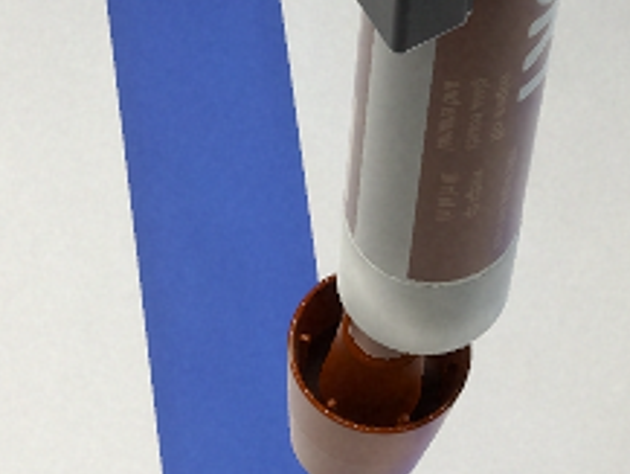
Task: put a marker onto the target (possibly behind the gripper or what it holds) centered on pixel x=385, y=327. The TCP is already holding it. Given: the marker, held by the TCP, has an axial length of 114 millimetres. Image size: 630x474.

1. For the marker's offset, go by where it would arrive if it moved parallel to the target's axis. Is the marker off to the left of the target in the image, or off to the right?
It's off to the right.
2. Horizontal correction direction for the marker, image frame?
left
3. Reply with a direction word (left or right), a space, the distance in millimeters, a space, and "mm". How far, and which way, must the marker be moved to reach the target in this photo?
left 2 mm
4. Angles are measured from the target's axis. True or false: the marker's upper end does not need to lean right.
false
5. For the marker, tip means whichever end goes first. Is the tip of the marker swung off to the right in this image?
Yes.
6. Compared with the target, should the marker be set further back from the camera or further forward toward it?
Further forward
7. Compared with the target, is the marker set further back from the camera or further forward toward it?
Further back
